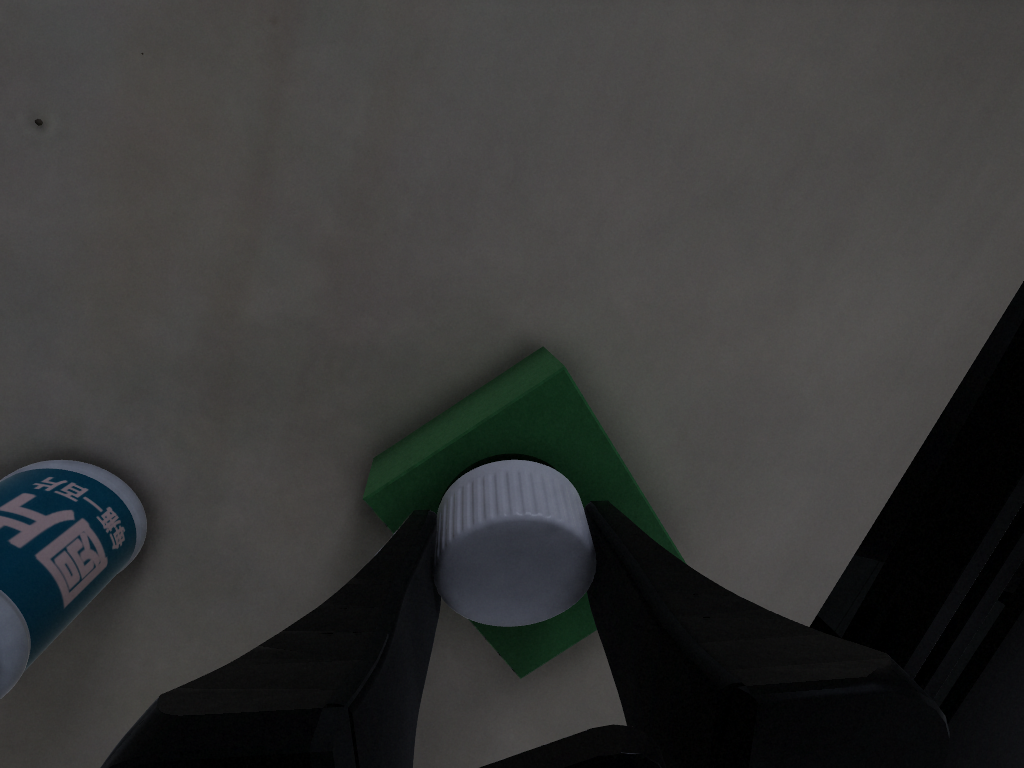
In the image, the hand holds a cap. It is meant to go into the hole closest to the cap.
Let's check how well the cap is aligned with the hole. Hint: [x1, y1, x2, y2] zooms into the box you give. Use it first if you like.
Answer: [390, 360, 680, 650]
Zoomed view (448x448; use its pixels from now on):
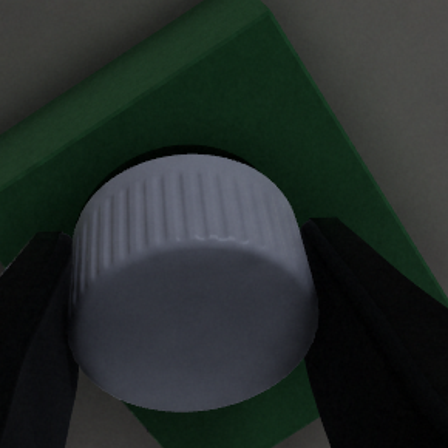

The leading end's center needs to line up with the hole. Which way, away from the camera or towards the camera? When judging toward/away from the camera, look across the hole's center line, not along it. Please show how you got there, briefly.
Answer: Leading end at (185, 241), hole at (180, 243)
Gap along the axis ≈ 9.8 mm
Pushed straight in, it lands at (176, 211)
Its miss has a component of 32.5 px towards the camera
Scale that way ≈ 5.05 px/mm
Offset = 32.5 / 5.05 = 6.4 mm
Answer: away

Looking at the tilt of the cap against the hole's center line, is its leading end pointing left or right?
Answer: right

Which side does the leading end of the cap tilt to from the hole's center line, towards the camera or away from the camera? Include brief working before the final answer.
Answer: Leading end at (185, 241)
10 mm back along its center line: (190, 290)
If it were straight, that would be at (196, 277)
The difference has a component of 11.3 px away from the camera
At about 5.77 px/mm, that's 11.3 / 5.77 = 2.0 mm
Its rear end leans asin(2.0 / 10) = 12° that way, so its leading end points towards the camera
Answer: towards

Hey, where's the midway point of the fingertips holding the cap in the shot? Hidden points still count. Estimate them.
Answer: (187, 275)

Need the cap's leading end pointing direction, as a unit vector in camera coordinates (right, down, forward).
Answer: [-0.08, -0.48, 0.87]

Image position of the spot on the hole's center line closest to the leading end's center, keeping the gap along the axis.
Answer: (189, 276)
